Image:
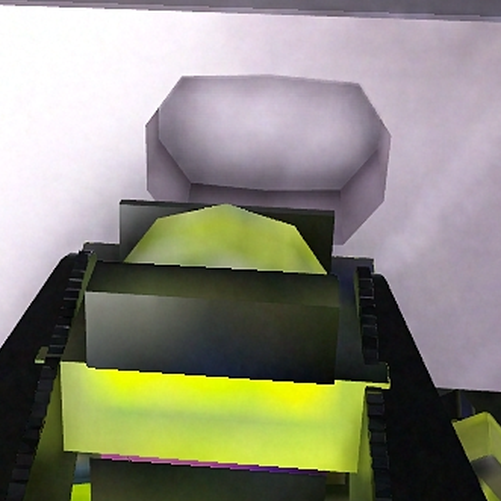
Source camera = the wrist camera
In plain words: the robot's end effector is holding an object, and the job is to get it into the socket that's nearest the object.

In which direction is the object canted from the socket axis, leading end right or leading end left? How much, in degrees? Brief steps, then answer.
Leading end at (226,289)
10 mm back along its center line: (217,351)
If it were straight, that would be at (218,366)
The difference has a component of 1.8 px left
At about 12.98 px/mm, that's 1.8 / 12.98 = 0.1 mm
Its back end leans asin(0.1 / 10) = 1° that way, so its leading end points right
=> 1 degree right

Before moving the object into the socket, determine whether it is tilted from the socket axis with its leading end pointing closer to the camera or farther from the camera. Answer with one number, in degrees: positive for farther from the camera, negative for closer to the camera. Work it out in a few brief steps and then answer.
Leading end at (226,289)
10 mm back along its center line: (217,351)
If it were straight, that would be at (218,366)
The difference has a component of 14.0 px closer to the camera
At about 9.95 px/mm, that's 14.0 / 9.95 = 1.4 mm
Its back end leans asin(1.4 / 10) = 8° that way, so its leading end points farther from the camera
=> 8

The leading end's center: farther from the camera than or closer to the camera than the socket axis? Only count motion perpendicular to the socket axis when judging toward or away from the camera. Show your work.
Leading end at (226,289), socket at (265,163)
Gap along the axis ≈ 24.4 mm
Pushed straight in, it lands at (240,149)
Its miss has a component of 12.5 px closer to the camera
Scale that way ≈ 8.27 px/mm
Offset = 12.5 / 8.27 = 1.5 mm
=> closer

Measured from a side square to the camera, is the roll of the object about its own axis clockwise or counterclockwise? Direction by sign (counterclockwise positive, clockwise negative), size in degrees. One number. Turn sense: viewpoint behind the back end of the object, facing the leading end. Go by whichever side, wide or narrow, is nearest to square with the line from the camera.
5
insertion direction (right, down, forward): [0.10, -0.52, 0.85]
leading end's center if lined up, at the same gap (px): (257,306)
